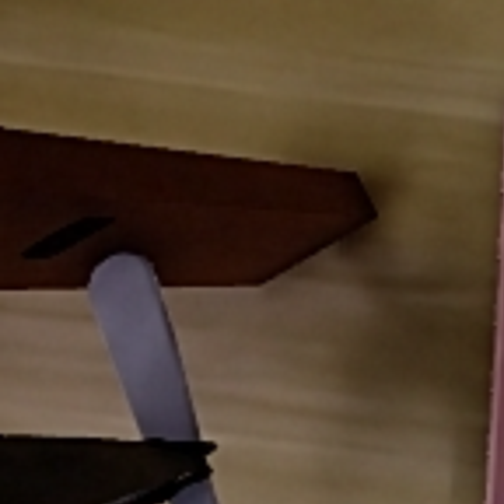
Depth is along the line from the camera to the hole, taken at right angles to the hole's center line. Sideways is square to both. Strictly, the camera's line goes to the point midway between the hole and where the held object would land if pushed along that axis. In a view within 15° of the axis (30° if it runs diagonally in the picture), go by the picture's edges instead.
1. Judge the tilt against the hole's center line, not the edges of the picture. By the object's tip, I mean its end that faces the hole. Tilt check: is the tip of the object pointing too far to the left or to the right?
right
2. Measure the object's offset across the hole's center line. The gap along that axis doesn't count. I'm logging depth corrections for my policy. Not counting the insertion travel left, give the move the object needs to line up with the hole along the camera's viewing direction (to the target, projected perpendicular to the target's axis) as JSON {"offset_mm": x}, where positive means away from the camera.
{"offset_mm": -13.2}
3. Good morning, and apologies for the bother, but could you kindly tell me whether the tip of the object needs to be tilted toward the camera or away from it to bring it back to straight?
Toward
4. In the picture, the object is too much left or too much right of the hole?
Too much right
